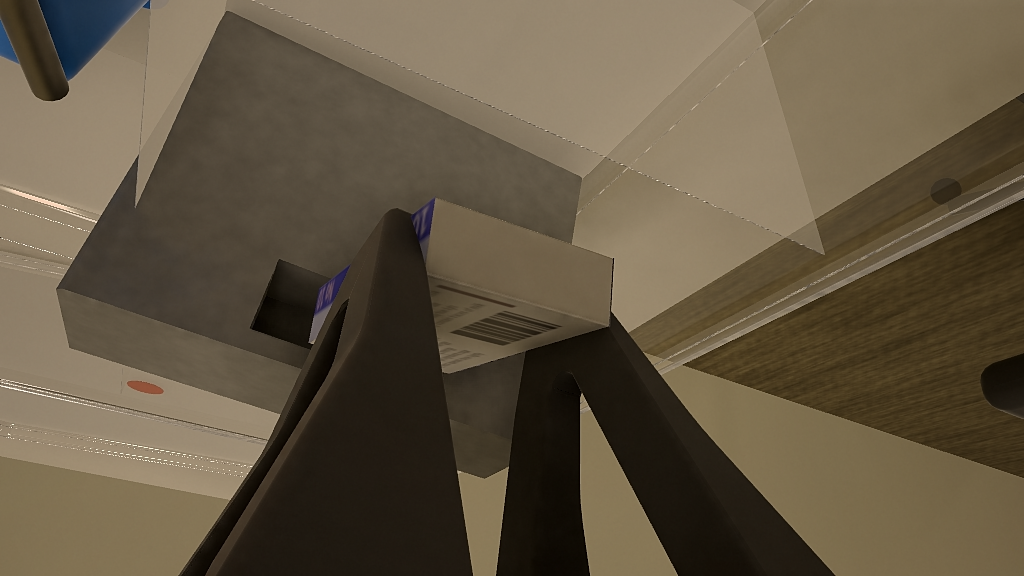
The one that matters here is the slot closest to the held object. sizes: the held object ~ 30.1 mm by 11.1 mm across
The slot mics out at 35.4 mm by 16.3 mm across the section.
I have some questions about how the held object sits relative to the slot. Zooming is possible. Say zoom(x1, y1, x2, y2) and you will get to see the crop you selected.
zoom(280, 90, 760, 570)
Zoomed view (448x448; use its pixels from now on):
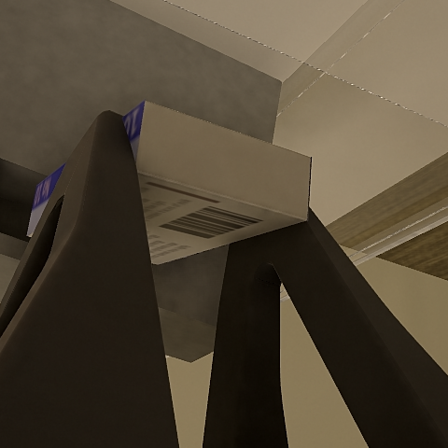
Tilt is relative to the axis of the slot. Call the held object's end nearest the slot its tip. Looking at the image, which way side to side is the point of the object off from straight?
Left
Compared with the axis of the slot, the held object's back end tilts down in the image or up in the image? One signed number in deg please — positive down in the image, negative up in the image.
10.1
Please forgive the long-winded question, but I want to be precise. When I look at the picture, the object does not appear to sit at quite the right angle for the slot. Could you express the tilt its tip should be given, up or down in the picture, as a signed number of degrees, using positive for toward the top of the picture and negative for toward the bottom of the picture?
-10.1°
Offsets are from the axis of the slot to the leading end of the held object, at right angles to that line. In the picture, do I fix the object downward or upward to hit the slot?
Fix it upward in the picture.
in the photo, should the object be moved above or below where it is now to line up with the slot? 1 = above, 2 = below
1
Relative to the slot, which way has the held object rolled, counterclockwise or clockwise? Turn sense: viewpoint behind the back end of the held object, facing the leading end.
Counterclockwise
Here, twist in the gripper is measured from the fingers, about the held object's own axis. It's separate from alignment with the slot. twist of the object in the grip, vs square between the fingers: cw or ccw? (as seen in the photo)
ccw
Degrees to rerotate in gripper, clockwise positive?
+4.2°
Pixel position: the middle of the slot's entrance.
(65, 218)
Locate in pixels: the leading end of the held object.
(99, 226)
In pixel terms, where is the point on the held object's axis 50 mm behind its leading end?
(220, 168)
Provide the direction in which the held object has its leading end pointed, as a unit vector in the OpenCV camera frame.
[-0.52, 0.23, 0.82]
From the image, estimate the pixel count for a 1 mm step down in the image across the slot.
4.2
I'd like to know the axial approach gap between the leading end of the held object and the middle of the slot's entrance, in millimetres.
3.5 mm
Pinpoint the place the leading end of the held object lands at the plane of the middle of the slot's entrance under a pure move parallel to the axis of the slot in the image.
(95, 232)
